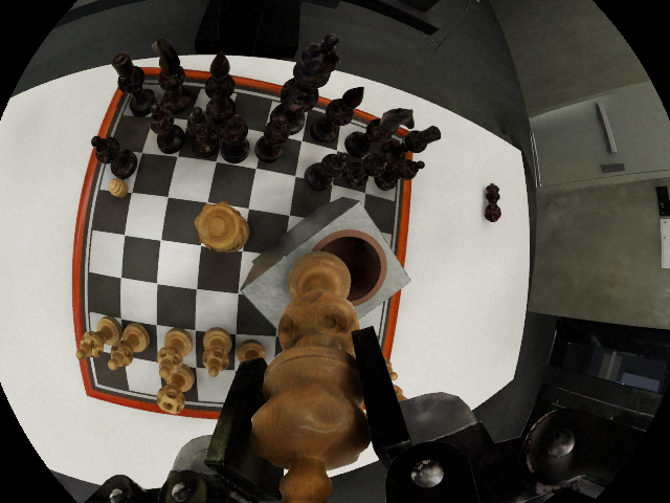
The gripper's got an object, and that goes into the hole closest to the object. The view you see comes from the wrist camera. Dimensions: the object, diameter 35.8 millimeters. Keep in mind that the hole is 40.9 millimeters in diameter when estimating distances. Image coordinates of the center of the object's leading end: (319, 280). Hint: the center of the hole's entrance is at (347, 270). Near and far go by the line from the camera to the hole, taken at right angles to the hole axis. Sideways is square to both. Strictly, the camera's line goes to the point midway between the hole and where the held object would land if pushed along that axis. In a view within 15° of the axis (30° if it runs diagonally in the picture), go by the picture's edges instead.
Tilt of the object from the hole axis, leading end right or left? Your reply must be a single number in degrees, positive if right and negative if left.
+5
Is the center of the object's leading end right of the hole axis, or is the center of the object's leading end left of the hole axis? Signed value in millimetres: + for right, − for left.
-17.5
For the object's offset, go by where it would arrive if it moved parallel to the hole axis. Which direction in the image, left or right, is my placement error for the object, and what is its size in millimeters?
Left, 17.5 mm
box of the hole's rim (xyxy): [312, 236, 380, 302]
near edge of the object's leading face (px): (307, 252)
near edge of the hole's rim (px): (335, 239)
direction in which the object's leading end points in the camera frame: [-0.07, -0.26, 0.96]
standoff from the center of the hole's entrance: 2.5 mm
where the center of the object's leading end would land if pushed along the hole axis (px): (318, 279)
